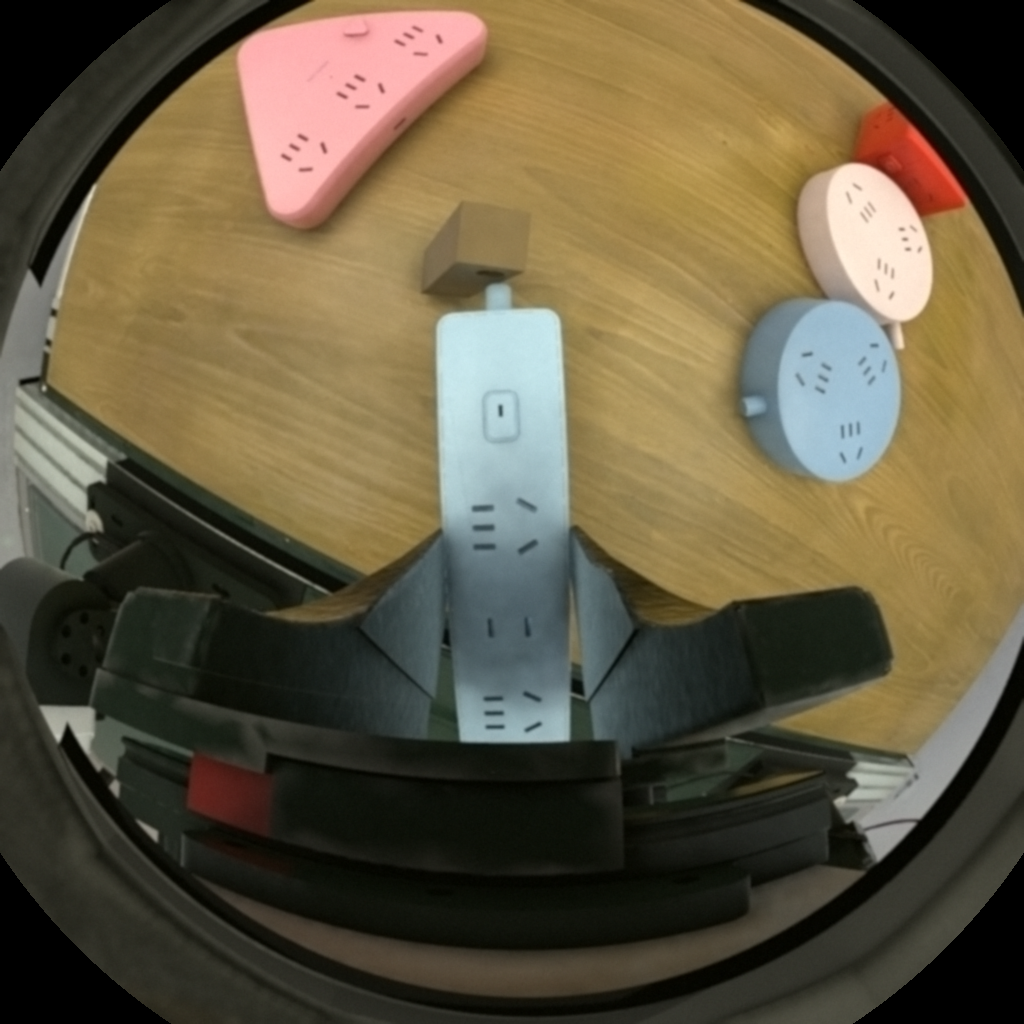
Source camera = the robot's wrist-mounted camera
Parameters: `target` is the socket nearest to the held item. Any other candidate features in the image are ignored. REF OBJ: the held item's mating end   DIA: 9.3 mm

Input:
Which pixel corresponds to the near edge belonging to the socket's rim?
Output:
(490, 270)
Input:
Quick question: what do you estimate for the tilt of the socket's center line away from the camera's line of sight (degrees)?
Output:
77°
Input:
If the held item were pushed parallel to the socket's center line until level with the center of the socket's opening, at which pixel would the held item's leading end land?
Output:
(498, 279)
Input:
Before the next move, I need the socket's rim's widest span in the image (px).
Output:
29 px
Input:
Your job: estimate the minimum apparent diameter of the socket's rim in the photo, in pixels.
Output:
6 px
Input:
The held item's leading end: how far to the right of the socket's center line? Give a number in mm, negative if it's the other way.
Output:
3
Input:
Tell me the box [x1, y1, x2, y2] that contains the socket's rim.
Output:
[475, 270, 504, 276]
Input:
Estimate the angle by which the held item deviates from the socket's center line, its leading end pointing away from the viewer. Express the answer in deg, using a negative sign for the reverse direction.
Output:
15
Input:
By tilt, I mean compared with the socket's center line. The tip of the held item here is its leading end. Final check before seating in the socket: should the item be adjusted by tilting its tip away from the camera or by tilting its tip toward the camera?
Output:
It should be adjusted by tilting its tip 15° toward the camera.
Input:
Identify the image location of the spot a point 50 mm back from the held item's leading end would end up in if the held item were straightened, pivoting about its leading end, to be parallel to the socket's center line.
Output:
(487, 415)
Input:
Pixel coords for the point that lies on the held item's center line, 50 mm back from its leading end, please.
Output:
(502, 415)
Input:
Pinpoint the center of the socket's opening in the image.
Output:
(490, 273)
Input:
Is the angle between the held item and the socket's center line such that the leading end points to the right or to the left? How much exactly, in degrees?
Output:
left, 6°
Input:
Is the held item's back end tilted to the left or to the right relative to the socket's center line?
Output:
right
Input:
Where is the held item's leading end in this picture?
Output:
(498, 288)
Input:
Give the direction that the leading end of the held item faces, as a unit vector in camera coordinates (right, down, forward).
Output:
[-0.04, -1.00, -0.09]
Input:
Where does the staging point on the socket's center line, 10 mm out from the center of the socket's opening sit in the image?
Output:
(487, 299)
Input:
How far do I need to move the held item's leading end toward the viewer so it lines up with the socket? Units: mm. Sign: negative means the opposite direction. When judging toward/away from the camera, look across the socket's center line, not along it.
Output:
9
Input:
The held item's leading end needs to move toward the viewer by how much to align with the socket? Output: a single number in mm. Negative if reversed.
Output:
9
